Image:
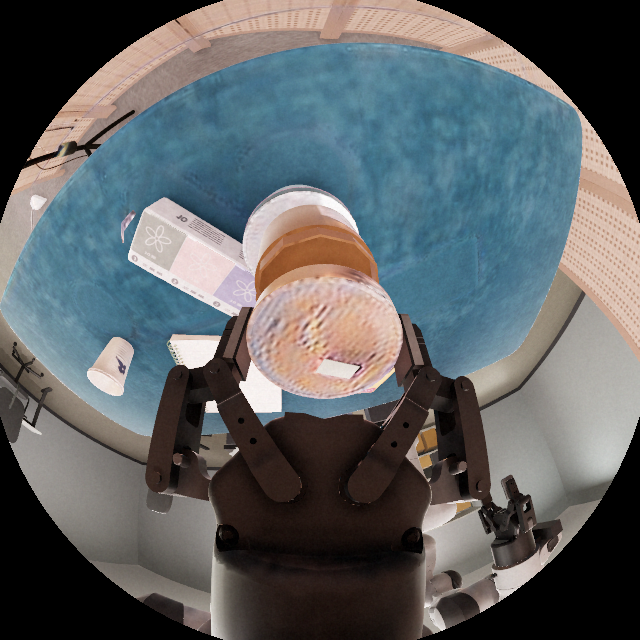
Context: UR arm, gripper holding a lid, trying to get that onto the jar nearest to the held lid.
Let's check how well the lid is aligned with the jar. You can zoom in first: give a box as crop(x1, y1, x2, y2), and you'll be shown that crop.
crop(210, 200, 440, 430)
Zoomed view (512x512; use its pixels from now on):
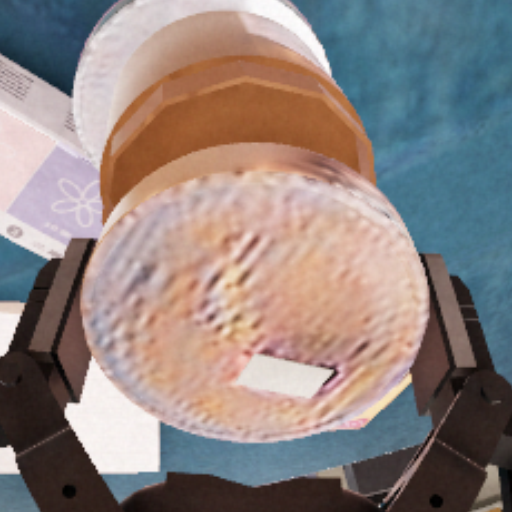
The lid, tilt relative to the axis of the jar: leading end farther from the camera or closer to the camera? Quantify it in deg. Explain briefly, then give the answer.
If it were straight, the lid would be seen about 47° from end-on
It's seen about 37° from end-on
Its rear end leans 47 - 37 = 10° closer to the camera, so its leading end points farther from the camera
Final answer: Farther, 10°
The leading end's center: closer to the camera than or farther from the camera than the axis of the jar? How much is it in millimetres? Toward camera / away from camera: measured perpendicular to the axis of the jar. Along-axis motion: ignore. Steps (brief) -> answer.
Leading end at (254, 298), jar at (243, 210)
Gap along the axis ≈ 20.7 mm
Pushed straight on, it lands at (243, 245)
Its miss has a component of 34.4 px farther from the camera
Scale that way ≈ 2.79 px/mm
Offset = 34.4 / 2.79 = 12.3 mm
Final answer: Farther, 12.3 mm
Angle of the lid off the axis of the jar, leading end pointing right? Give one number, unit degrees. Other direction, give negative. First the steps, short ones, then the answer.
Leading end at (254, 298)
10 mm back along its center line: (254, 323)
If it were straight, that would be at (260, 327)
The difference has a component of 4.9 px left
At about 4.15 px/mm, that's 4.9 / 4.15 = 1.2 mm
Its rear end leans asin(1.2 / 10) = 7° that way, so its leading end points right
Final answer: 7
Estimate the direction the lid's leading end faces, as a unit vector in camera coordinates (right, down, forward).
[0.01, -0.56, 0.83]
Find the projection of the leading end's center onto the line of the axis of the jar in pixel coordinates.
(255, 261)
